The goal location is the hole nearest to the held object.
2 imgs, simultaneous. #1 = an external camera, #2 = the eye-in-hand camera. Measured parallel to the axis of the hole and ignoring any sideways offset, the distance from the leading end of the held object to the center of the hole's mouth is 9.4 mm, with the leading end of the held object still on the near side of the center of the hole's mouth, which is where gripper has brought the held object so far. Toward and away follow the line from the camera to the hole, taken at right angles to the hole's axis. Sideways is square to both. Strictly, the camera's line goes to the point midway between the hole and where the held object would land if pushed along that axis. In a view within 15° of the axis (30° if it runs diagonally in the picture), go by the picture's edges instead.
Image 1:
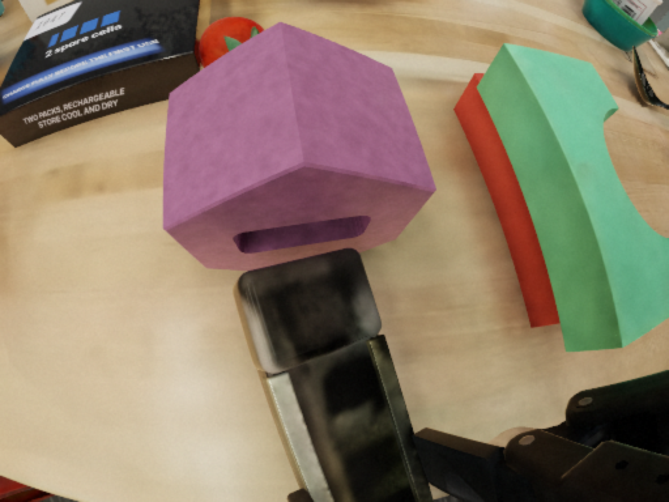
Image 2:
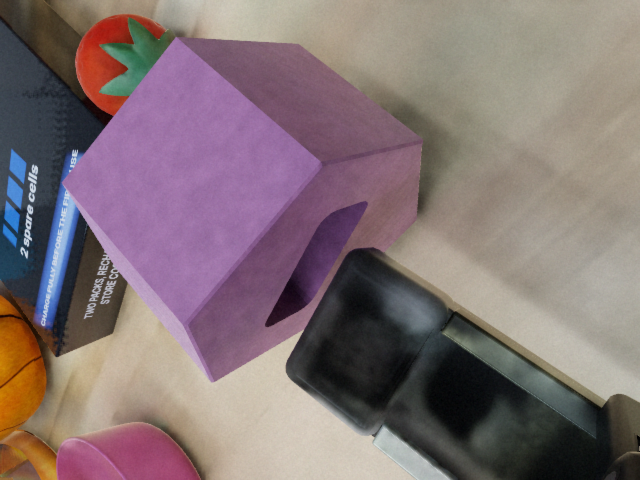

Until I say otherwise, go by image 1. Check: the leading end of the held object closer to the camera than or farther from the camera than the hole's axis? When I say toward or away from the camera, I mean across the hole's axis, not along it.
Closer
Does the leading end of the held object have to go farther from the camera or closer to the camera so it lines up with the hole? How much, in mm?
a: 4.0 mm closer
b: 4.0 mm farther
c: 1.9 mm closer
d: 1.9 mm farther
b
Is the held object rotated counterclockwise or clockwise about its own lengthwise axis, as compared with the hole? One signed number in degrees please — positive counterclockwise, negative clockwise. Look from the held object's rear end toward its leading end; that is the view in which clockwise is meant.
-19.6
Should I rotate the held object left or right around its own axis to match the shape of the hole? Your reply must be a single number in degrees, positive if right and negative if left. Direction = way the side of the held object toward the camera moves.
-19.6
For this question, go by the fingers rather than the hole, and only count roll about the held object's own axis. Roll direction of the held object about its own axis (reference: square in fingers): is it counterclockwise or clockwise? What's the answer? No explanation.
Clockwise
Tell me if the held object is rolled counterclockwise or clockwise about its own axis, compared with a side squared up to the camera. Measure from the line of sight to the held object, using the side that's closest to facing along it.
Clockwise
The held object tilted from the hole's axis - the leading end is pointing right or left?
Left
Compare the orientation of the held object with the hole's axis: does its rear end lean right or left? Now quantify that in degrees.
Right, 6.9°
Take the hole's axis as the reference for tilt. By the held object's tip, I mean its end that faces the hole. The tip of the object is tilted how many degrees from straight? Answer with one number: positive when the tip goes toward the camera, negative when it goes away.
+5.2°
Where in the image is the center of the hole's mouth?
[302, 235]
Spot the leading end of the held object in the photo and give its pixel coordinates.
[294, 262]
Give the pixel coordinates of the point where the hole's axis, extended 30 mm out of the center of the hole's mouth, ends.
[318, 327]
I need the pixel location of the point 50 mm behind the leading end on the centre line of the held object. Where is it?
[342, 416]
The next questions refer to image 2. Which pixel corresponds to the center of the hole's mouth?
[315, 266]
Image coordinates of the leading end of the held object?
[324, 304]
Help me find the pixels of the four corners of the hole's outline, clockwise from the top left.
[323, 214], [373, 197], [309, 305], [260, 331]
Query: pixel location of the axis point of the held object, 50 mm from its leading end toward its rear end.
[491, 425]
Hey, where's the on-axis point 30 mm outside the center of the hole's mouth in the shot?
[395, 344]
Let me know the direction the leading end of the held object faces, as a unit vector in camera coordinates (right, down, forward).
[-0.78, -0.52, 0.35]
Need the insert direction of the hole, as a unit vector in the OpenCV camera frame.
[-0.68, -0.64, 0.35]
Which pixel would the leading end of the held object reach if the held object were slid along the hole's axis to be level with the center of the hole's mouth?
[300, 280]
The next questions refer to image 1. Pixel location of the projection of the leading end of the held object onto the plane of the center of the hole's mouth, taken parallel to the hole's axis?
[290, 233]
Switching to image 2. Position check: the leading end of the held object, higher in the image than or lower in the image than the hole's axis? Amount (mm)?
Lower, 5.6 mm
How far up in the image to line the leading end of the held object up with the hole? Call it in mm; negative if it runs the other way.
5.6
